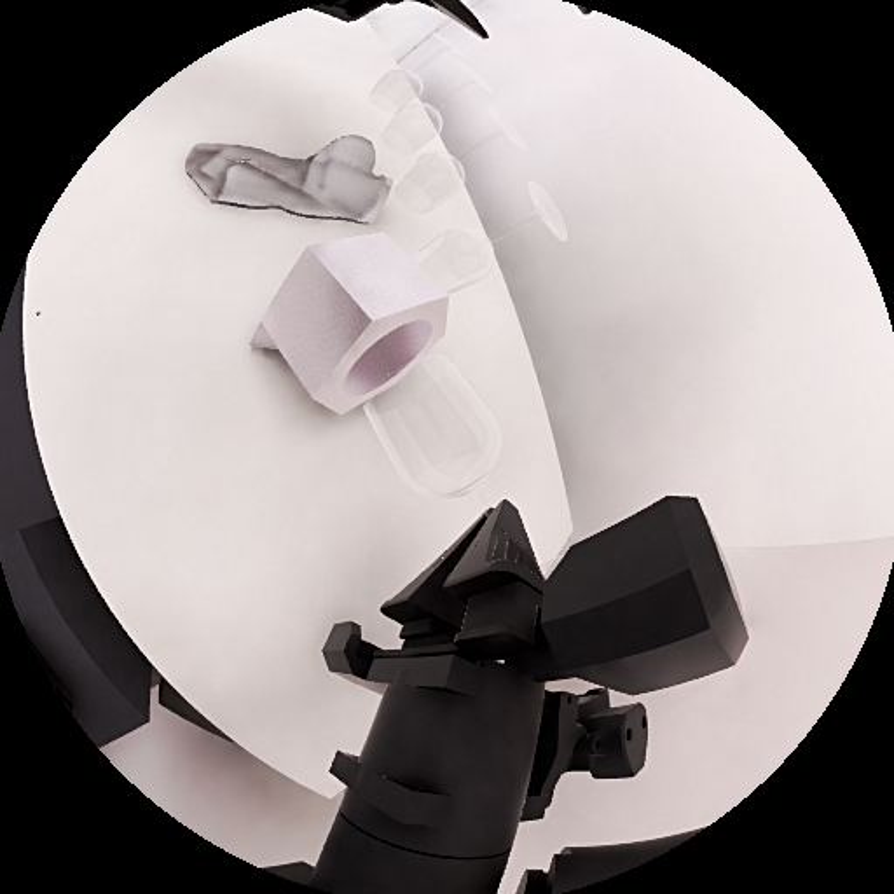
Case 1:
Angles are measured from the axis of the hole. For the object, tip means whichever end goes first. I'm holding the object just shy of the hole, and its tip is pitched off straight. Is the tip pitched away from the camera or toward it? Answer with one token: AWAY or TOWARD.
AWAY

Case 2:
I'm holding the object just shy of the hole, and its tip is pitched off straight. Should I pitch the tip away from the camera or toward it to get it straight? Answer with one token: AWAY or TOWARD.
TOWARD

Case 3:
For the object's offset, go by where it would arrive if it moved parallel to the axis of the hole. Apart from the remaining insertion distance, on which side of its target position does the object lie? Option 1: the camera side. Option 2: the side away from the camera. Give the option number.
2

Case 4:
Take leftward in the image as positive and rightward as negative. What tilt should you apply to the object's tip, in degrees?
6°
